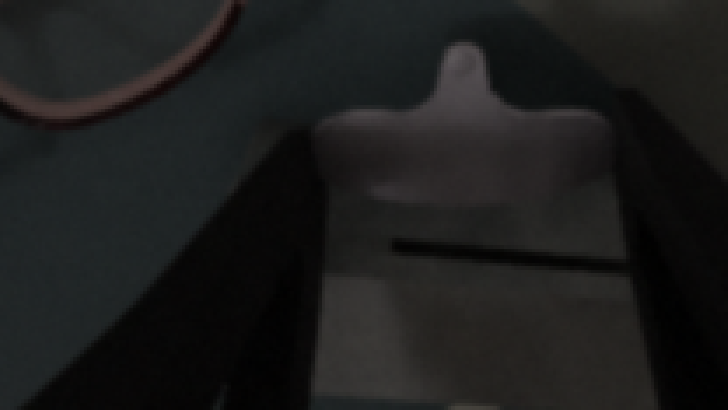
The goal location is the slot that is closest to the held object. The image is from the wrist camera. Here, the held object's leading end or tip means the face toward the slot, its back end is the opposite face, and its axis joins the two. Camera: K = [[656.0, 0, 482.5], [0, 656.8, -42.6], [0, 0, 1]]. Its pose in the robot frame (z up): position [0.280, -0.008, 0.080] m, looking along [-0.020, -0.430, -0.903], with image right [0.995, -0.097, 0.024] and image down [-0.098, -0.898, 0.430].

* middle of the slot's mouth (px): (521, 258)
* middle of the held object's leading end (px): (462, 202)
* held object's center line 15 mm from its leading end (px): (463, 121)
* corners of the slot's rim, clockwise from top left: (392, 238), (644, 262), (648, 277), (390, 253)
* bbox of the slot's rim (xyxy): [390, 238, 648, 277]
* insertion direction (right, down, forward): [-0.17, 0.89, 0.42]
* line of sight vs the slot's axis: 42 deg
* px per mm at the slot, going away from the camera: 4.7
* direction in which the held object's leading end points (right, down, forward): [-0.02, 0.90, 0.43]
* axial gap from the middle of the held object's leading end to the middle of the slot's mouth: 20.3 mm
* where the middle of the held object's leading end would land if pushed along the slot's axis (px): (443, 296)

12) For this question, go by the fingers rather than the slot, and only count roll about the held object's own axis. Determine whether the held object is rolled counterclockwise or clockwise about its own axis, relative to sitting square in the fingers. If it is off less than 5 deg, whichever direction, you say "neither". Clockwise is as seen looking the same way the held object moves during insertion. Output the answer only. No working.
neither

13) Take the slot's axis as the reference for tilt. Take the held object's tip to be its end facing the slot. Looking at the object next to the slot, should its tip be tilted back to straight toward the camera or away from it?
Its tip should be tilted back toward the camera.

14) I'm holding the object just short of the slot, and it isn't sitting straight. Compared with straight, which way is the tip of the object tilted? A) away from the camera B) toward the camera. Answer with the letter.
A

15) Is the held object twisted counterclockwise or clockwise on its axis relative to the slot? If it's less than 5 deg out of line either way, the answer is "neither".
neither

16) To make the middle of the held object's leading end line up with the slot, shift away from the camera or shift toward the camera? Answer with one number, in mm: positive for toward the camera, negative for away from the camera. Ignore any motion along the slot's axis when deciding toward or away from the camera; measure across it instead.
-11.6

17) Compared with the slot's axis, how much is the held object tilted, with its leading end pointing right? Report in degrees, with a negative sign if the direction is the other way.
8

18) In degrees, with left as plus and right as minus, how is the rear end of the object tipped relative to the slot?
+8°

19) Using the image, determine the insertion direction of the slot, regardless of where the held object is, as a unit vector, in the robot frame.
[-0.26, -0.97, 0.00]

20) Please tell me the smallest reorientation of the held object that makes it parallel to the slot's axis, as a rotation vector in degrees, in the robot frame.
[0, 0, -9]

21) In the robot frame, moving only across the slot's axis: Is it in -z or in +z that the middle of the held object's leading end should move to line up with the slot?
-z

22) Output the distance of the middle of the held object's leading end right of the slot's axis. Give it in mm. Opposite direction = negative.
-11.1

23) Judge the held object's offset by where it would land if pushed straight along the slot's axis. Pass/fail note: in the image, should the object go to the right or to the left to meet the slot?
To the right
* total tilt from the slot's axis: 9 deg
